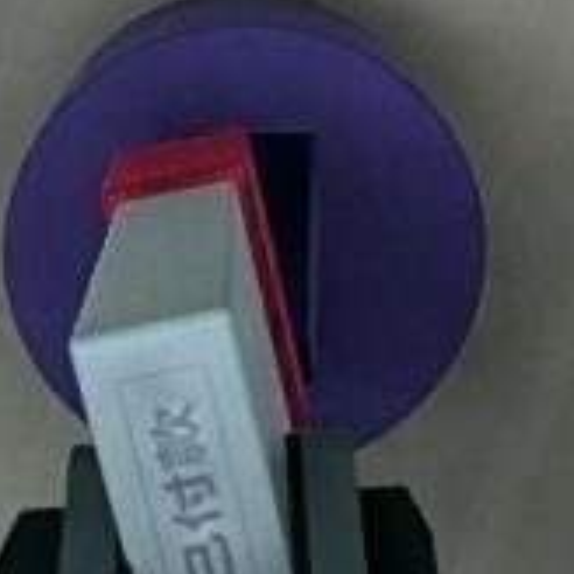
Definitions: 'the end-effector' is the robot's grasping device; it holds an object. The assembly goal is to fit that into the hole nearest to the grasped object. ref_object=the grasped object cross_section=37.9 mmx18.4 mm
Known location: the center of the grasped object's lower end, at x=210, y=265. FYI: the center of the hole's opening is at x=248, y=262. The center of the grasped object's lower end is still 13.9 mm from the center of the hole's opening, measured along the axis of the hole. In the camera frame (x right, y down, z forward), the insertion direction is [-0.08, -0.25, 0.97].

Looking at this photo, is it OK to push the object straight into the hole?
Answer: Not yet. Twist the object 12° clockwise, as seen from its rear end. Move the object 5.5 mm to the right and 4.5 mm away from the viewer. Then slide it straight in.
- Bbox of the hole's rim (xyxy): [176, 133, 318, 386]
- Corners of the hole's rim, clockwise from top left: x=176, y=133, x=318, y=133, x=315, y=383, x=180, y=386
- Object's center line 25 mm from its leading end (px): x=205, y=331
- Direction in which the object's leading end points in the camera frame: [-0.06, -0.22, 0.97]
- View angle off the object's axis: 19°
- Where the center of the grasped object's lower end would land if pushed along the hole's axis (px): x=211, y=234
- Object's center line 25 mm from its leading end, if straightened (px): x=207, y=335
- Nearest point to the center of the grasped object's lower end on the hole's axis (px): x=249, y=295
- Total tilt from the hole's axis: 2°
